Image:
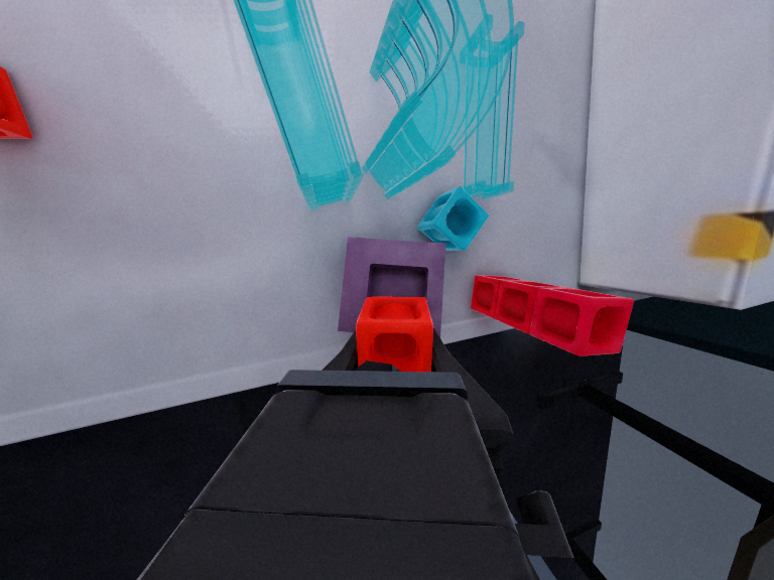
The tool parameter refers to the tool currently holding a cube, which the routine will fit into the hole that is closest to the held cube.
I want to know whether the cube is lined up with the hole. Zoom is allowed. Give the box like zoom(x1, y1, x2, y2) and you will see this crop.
zoom(320, 230, 500, 410)
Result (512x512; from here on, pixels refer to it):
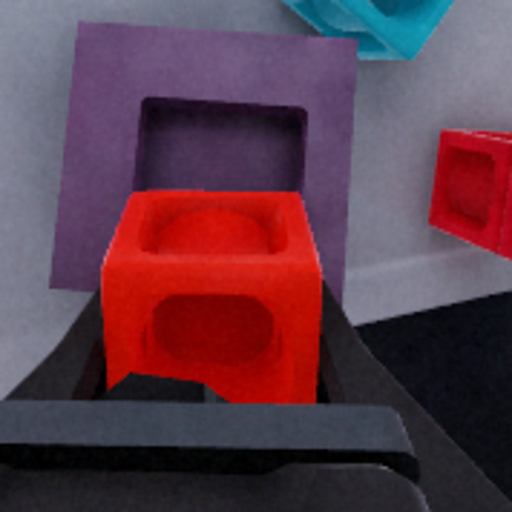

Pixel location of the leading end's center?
(215, 265)

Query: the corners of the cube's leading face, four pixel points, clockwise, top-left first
(130, 189), (300, 189), (294, 336), (138, 333)

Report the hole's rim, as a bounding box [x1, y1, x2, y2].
[125, 95, 308, 276]

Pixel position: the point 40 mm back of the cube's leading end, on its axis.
(211, 352)

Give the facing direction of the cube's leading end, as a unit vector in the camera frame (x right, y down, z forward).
[0.06, -0.33, 0.94]

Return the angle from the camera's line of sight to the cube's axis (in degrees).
27°

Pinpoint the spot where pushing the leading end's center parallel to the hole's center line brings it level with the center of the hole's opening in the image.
(215, 264)

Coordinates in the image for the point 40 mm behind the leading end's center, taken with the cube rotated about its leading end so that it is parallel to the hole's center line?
(212, 271)

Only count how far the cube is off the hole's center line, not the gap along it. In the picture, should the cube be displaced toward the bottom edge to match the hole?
No

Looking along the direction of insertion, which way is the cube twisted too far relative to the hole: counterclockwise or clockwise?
counterclockwise

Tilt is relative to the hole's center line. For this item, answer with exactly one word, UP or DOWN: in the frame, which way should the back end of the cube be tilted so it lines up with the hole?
UP

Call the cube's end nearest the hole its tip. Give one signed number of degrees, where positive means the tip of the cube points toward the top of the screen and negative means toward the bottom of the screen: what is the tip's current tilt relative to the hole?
26

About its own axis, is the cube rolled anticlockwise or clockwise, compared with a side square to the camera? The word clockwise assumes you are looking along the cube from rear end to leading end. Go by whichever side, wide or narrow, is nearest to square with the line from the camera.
anticlockwise

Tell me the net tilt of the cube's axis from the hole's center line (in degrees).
26°
